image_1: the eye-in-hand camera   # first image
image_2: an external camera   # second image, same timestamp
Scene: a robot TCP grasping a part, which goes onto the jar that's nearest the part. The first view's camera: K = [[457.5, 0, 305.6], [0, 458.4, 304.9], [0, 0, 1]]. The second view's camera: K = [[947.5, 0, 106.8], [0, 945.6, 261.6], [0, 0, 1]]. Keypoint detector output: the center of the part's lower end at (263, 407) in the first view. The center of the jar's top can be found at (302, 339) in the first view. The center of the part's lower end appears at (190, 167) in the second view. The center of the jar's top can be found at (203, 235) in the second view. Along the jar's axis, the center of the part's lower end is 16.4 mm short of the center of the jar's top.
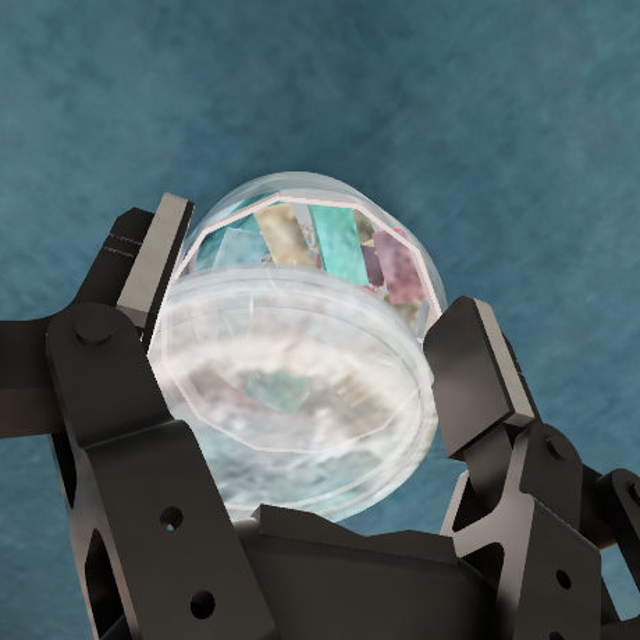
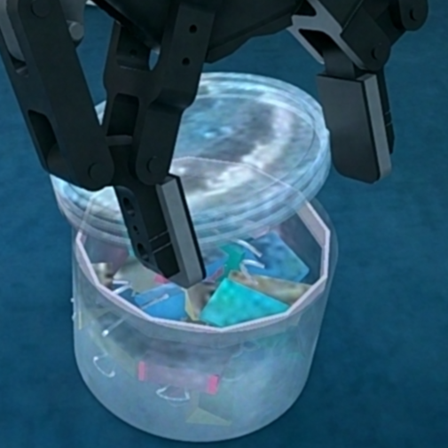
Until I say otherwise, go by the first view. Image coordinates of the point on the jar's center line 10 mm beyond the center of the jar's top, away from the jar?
(303, 353)
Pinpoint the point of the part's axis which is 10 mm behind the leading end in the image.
(264, 433)
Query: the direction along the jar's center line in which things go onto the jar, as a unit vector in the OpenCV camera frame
[-0.06, -0.35, 0.93]
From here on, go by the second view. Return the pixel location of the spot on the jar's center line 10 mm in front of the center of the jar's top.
(205, 215)
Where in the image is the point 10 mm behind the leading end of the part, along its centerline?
(186, 144)
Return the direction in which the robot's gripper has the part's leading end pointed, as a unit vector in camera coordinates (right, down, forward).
[0.20, 0.78, 0.60]
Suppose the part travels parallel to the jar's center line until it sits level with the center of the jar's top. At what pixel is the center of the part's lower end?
(187, 201)
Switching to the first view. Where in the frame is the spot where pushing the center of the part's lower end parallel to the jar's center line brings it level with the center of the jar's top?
(265, 380)
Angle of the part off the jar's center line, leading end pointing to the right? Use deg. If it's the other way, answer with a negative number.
-1
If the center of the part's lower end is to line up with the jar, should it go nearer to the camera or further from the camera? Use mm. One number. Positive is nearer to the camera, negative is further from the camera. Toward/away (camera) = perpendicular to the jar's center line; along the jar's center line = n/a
15
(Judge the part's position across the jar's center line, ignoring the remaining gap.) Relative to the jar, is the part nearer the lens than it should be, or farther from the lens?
Farther
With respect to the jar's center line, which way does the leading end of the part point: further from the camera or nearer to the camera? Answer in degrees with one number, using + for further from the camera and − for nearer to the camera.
-14
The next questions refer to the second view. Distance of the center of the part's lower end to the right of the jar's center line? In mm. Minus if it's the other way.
-7
